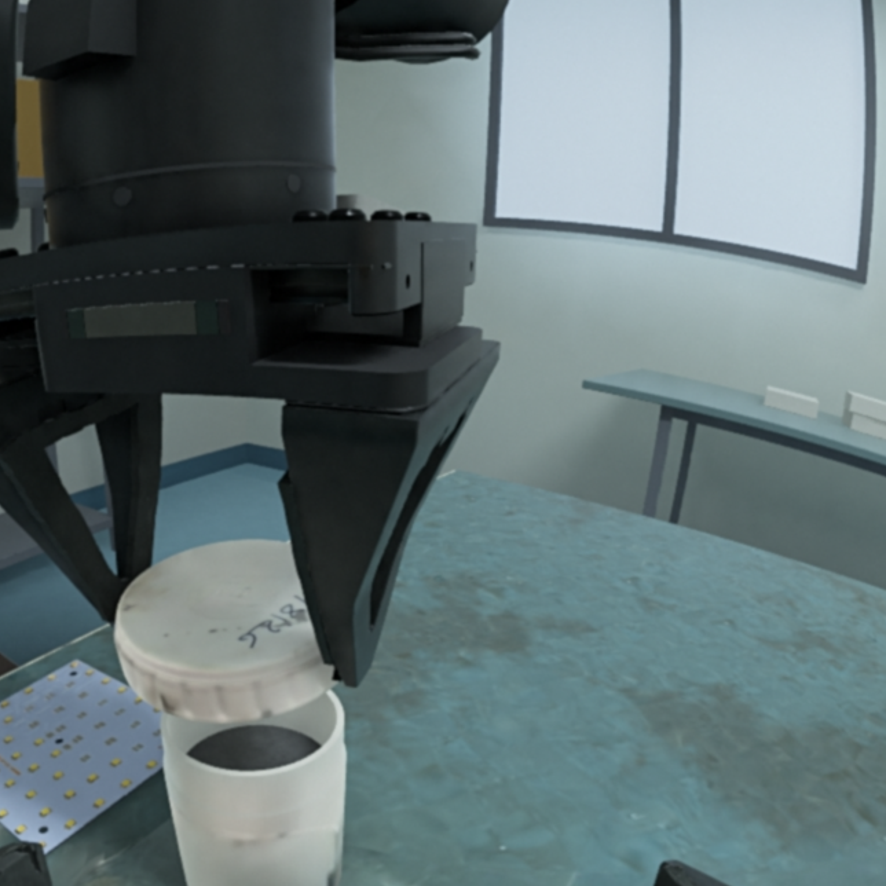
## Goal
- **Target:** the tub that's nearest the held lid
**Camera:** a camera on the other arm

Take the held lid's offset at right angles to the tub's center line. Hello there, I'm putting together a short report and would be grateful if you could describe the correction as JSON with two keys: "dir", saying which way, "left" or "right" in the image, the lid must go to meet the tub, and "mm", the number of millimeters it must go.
{"dir": "right", "mm": 2}
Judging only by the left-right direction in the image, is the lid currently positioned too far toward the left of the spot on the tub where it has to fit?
Yes
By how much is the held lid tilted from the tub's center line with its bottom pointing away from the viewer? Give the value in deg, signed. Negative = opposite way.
+6
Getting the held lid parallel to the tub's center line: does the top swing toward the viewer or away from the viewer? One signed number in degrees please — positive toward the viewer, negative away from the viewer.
-6
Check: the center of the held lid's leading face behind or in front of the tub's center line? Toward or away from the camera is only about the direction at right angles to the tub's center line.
In front
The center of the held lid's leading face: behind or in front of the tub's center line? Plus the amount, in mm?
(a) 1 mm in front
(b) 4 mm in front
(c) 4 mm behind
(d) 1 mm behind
b
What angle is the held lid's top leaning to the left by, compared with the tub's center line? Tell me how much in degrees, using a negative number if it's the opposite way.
+4
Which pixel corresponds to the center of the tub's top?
(251,715)
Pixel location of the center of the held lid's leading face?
(239,644)
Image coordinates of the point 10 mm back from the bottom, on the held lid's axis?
(235,612)
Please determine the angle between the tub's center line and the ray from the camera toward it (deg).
54
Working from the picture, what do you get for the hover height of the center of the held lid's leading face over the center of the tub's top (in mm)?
26
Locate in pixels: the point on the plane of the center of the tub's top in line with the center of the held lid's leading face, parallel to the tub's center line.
(244,724)
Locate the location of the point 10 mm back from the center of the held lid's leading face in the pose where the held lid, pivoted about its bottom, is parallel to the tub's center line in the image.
(237,610)
